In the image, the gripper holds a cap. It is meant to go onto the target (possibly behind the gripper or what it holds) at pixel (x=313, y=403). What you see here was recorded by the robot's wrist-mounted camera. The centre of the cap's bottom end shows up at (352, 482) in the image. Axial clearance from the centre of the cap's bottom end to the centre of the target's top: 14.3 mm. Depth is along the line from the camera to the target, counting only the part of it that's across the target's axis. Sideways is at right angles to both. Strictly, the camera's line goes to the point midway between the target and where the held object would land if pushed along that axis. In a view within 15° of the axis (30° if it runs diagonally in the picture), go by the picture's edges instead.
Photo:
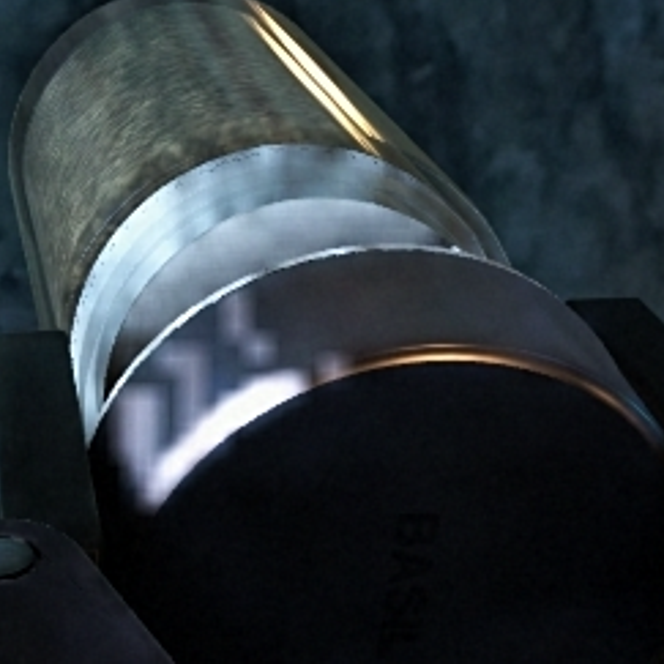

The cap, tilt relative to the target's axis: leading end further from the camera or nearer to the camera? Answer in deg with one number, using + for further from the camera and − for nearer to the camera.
-13

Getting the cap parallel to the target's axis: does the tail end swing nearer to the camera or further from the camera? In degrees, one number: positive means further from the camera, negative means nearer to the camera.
-13

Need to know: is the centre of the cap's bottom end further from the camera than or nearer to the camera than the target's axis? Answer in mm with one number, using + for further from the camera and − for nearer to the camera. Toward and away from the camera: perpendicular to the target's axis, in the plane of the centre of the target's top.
+1

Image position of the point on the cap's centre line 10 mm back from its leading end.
(386, 567)

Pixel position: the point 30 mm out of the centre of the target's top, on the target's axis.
(399, 573)

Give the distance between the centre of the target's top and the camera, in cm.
17.0 cm

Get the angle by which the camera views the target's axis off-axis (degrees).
26

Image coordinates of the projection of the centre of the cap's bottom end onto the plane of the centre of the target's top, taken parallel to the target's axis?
(315, 409)
